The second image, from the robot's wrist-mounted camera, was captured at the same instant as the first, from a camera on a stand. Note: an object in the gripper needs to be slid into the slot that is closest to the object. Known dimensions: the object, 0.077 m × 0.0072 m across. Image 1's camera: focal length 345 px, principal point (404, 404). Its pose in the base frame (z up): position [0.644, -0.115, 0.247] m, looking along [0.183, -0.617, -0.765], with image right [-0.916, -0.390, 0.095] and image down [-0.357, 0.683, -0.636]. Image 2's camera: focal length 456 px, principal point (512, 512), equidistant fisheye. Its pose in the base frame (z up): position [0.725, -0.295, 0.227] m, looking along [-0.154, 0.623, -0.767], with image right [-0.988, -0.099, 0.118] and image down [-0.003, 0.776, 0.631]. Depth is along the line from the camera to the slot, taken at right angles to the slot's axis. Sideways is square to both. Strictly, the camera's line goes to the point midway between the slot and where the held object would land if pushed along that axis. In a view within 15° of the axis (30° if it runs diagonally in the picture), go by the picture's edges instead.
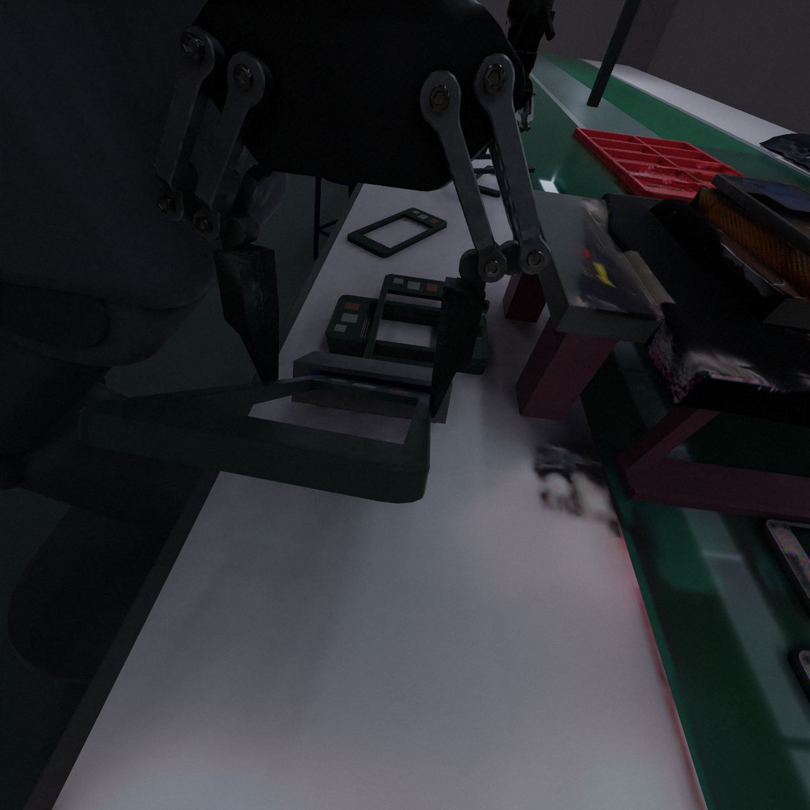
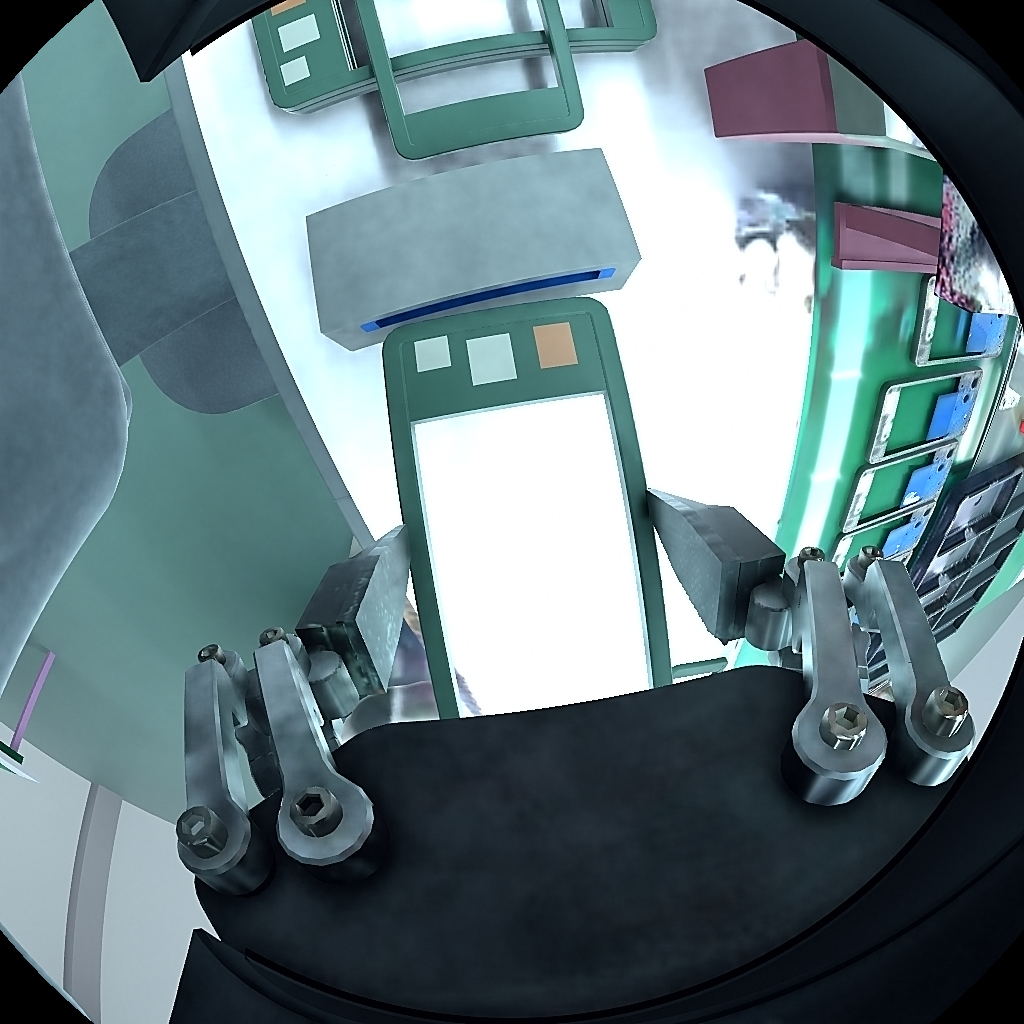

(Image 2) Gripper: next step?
Swing the object's rear end 3° right and 9° to the far side, pivoting on its leading end. Shift the object 2.0 mm to the near side. Then slide it straight in.
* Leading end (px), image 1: (373, 389)
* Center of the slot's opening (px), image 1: (374, 384)
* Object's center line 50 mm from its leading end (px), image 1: (358, 396)
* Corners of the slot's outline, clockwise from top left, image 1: (318, 370), (432, 386), (430, 398), (318, 381)
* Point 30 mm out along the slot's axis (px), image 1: (368, 395)
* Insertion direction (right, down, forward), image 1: [0.04, -0.29, 0.96]
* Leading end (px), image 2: (492, 311)
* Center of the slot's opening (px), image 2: (487, 295)
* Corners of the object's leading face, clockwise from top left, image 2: (390, 326), (593, 293), (590, 303), (395, 334)
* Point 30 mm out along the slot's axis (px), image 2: (507, 378)
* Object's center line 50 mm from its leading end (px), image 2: (516, 453)
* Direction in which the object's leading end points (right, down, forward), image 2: [-0.16, -0.99, 0.04]
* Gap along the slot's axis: 5.5 mm
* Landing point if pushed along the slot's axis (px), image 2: (488, 297)
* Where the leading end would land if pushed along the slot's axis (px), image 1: (374, 387)
